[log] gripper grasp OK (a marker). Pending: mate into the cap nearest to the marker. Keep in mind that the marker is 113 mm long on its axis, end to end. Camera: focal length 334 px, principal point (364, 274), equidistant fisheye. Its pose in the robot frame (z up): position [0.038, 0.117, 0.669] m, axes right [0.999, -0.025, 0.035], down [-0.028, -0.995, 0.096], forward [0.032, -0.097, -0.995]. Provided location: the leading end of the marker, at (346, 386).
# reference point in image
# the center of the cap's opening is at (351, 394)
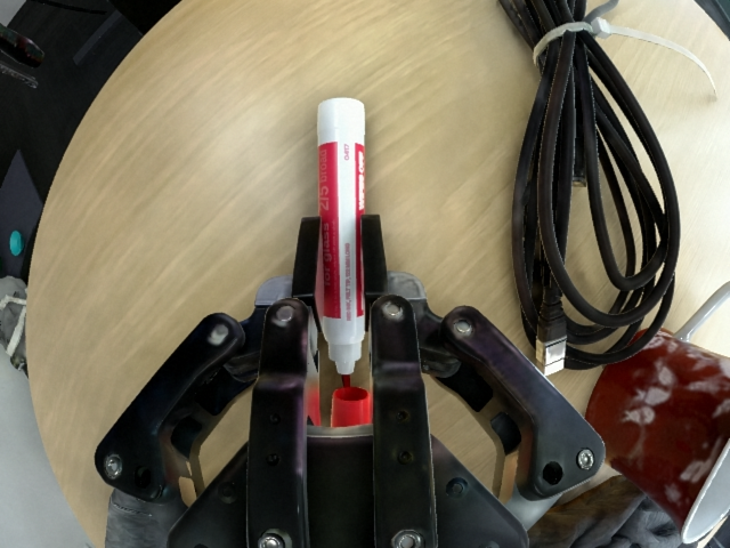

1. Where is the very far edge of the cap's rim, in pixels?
(351, 387)
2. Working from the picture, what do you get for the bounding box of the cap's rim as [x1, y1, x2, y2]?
[334, 387, 367, 401]
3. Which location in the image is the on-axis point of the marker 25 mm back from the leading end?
(344, 328)
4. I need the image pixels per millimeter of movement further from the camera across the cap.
1.0
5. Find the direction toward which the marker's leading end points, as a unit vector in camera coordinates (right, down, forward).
[0.02, 0.99, 0.12]
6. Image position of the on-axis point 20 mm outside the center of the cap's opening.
(350, 349)
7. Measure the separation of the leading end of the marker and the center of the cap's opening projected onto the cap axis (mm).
4.6 mm
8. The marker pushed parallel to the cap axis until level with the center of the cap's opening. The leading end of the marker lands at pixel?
(346, 396)
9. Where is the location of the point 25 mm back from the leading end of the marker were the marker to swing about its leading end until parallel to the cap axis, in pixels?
(345, 328)
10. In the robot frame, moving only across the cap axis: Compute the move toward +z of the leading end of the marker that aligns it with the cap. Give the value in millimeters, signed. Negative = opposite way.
-2.1
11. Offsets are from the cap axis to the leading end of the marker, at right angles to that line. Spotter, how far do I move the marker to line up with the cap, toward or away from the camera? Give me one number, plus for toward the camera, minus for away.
-2.0 mm
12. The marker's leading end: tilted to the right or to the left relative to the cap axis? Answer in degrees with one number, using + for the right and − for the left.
1
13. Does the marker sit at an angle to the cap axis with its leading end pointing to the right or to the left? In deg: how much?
right, 1°
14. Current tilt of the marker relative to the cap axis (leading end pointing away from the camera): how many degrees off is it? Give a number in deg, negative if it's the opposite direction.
1
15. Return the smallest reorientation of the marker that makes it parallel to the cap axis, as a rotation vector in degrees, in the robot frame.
[-1, 0, -1]
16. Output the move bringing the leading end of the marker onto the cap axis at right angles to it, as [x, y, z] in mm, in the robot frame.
[1.9, 0.0, -2.1]
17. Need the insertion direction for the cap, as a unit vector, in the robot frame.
[-0.03, -1.00, 0.00]
